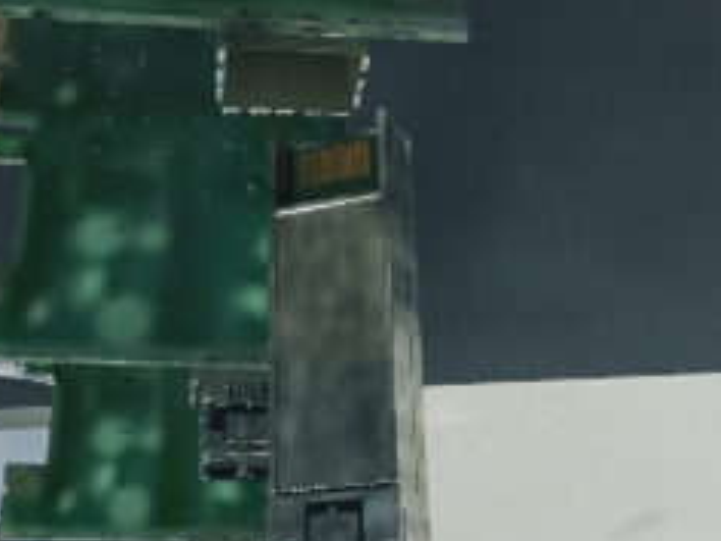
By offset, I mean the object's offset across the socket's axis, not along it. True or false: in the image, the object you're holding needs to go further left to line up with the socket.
True

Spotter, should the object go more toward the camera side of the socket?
Yes

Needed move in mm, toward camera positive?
7.0 mm

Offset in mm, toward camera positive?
-7.0 mm

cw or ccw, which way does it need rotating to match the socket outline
cw

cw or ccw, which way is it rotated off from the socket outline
ccw

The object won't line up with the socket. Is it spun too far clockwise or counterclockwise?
It's spun 30° too far counterclockwise.

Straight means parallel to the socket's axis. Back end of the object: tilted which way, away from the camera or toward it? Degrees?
Away from the camera, 11°

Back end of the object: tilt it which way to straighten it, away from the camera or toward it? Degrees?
Toward the camera, 11°

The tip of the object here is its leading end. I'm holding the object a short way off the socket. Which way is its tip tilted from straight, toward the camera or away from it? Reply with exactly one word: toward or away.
toward
